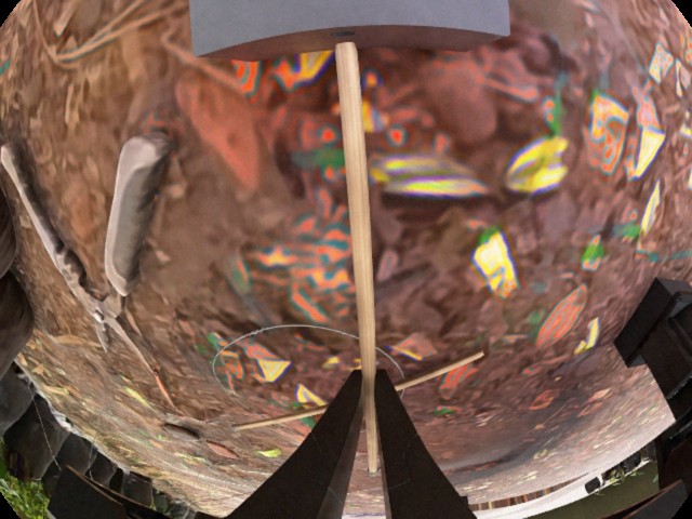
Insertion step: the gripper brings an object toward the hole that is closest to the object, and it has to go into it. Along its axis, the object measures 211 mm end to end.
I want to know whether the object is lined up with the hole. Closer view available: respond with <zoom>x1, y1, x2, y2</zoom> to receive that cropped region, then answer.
<zoom>280, 10, 410, 140</zoom>
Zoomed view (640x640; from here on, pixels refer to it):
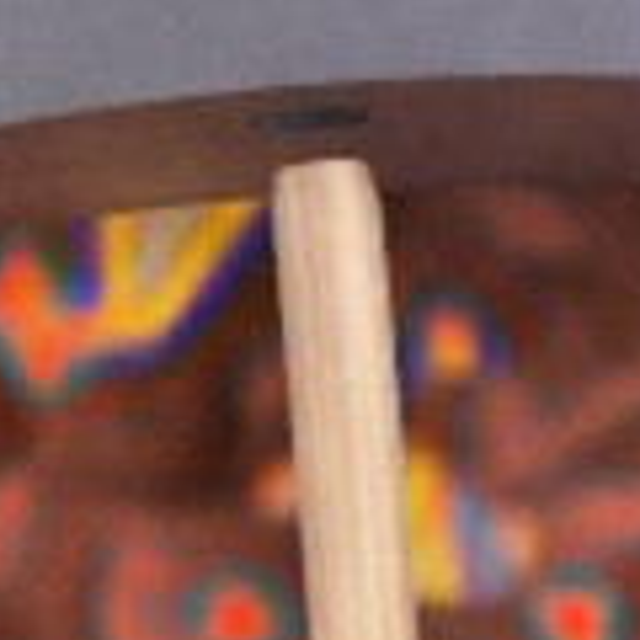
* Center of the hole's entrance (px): (307, 120)
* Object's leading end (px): (323, 171)
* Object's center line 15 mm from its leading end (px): (349, 455)
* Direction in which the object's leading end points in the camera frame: [-0.08, -0.89, -0.44]
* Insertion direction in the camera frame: [-0.06, -0.83, -0.55]
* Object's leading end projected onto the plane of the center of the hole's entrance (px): (319, 113)
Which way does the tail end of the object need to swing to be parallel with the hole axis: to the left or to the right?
Left
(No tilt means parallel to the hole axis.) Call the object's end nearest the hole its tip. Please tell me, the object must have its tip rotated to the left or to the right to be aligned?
To the right.
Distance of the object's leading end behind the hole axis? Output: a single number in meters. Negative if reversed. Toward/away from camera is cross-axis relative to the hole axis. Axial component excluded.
-0.002
